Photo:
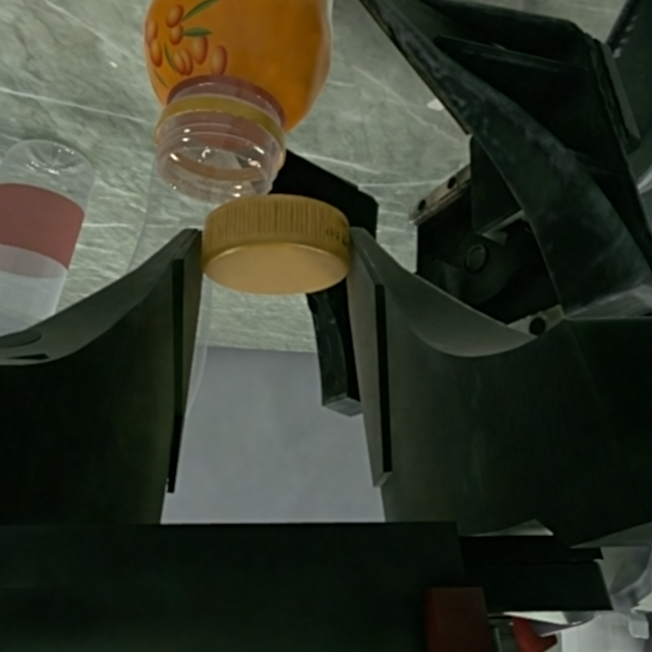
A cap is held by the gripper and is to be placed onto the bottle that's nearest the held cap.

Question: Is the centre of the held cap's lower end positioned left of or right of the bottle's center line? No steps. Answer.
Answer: Right
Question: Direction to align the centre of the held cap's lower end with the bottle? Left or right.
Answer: Left
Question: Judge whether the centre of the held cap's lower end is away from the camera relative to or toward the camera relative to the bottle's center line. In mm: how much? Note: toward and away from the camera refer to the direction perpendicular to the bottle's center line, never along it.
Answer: 5.6 mm toward
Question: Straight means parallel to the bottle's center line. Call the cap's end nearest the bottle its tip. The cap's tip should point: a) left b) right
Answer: b
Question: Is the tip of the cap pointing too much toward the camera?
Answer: No
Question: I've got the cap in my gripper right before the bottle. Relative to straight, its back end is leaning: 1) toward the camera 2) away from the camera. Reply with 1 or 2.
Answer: 1
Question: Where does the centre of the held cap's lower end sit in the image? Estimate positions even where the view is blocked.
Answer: (276, 229)
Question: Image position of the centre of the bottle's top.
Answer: (214, 178)
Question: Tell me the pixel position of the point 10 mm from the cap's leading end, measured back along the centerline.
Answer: (276, 263)
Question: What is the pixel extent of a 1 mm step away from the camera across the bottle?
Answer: 1.6
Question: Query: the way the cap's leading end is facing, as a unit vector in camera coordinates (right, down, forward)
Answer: [-0.01, -0.87, 0.49]
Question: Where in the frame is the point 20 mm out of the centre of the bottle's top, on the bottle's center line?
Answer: (202, 240)
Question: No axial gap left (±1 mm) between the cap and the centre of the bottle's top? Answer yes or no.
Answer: No
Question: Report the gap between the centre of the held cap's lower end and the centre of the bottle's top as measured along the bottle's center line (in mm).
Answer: 16.1
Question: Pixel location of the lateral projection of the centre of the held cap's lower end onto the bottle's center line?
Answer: (205, 227)
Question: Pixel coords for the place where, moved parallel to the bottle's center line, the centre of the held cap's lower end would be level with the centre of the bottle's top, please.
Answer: (282, 179)
